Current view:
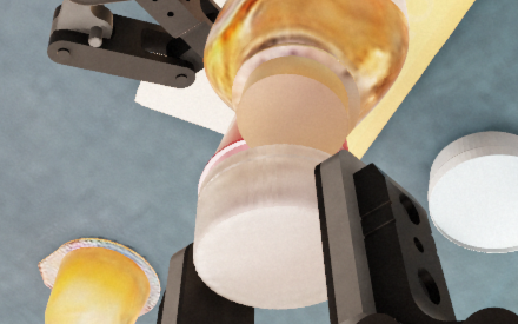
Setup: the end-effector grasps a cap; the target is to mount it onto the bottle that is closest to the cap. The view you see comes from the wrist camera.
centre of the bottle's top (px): (292, 122)
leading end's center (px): (279, 199)
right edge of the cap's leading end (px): (359, 203)
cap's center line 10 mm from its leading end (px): (281, 235)
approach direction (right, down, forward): [0.14, -0.47, 0.87]
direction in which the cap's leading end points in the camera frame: [-0.02, -0.59, 0.81]
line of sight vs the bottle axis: 37.2 degrees
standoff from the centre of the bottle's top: 3.05 cm
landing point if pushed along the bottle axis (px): (292, 123)
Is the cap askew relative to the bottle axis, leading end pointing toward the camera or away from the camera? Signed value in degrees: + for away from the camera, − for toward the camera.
-6.7
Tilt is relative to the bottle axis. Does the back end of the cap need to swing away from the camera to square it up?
No
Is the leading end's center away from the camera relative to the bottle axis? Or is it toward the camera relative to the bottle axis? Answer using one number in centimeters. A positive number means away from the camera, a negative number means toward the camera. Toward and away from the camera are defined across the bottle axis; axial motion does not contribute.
0.00
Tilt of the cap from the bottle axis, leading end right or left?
left
